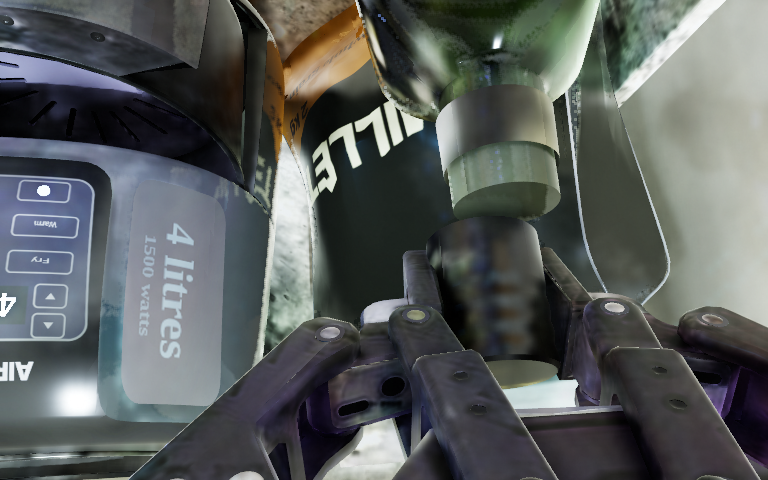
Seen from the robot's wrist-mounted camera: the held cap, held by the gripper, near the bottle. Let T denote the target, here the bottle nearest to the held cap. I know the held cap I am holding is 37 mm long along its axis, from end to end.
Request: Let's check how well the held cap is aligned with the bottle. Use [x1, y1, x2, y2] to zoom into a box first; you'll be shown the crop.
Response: [330, 120, 650, 440]
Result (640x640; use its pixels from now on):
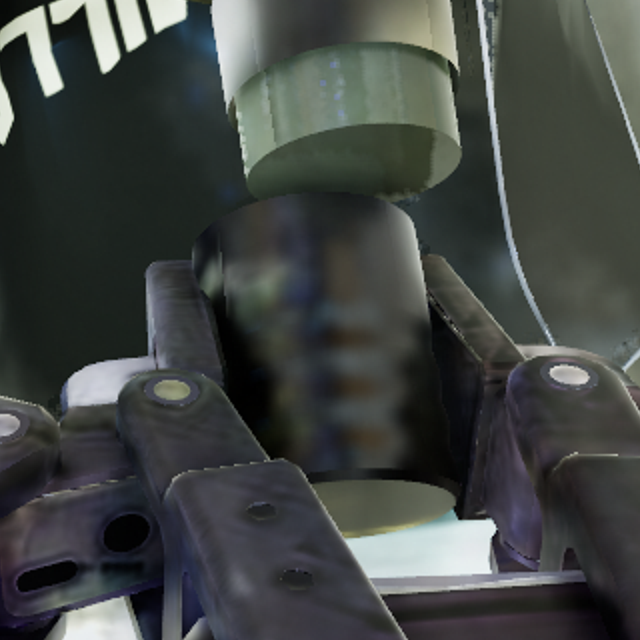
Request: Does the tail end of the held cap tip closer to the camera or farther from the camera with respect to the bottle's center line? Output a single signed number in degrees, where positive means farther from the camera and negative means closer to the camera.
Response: -7
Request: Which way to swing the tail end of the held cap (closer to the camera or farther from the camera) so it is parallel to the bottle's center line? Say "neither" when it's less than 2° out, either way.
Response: farther
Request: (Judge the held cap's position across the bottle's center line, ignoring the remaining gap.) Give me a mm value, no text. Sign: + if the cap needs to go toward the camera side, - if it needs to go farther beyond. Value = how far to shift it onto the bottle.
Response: 12.8
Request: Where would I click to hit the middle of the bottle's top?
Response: (352, 171)
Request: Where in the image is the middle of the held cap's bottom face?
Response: (302, 247)
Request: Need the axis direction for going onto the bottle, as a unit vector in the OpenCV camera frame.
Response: [-0.05, -0.93, 0.37]
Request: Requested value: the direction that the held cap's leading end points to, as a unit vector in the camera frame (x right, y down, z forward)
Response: [-0.04, -0.88, 0.47]
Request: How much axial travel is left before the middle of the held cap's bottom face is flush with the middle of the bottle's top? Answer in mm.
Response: 4.8 mm
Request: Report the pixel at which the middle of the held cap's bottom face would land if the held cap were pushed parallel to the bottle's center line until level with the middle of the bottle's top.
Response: (298, 216)
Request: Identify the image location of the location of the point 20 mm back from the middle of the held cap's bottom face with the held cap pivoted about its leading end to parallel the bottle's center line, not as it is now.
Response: (319, 387)
